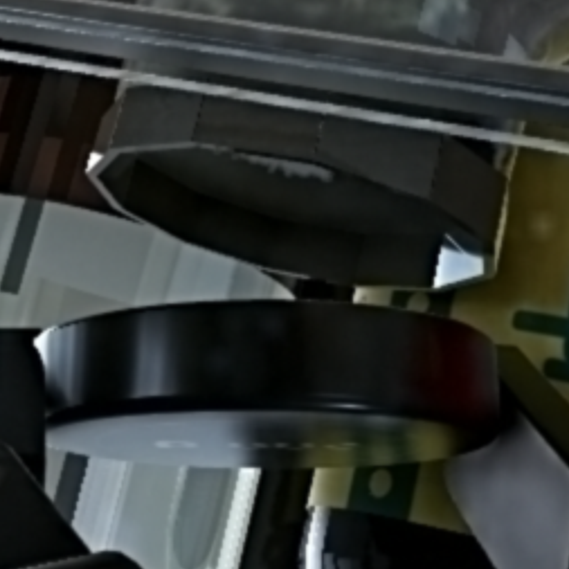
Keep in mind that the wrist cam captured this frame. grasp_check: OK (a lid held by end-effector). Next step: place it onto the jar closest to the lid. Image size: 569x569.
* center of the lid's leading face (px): (255, 351)
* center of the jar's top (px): (283, 225)
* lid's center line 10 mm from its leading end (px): (257, 429)
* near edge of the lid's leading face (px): (267, 297)
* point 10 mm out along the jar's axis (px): (264, 299)
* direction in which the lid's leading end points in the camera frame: [0.03, -0.95, 0.32]
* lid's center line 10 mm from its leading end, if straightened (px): (236, 426)
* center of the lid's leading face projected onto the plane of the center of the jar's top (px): (282, 242)
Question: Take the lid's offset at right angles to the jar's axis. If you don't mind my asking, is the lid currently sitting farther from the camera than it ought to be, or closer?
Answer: farther
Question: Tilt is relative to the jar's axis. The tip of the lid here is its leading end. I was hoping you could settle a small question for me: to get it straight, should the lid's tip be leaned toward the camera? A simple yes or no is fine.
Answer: Yes
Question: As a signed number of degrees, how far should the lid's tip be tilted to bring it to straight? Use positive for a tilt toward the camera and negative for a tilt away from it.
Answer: +2°
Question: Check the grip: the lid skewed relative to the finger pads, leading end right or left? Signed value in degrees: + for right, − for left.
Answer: 0
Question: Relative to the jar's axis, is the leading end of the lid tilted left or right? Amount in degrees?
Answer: left, 15°
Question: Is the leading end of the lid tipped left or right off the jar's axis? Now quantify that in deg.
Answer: left, 15°
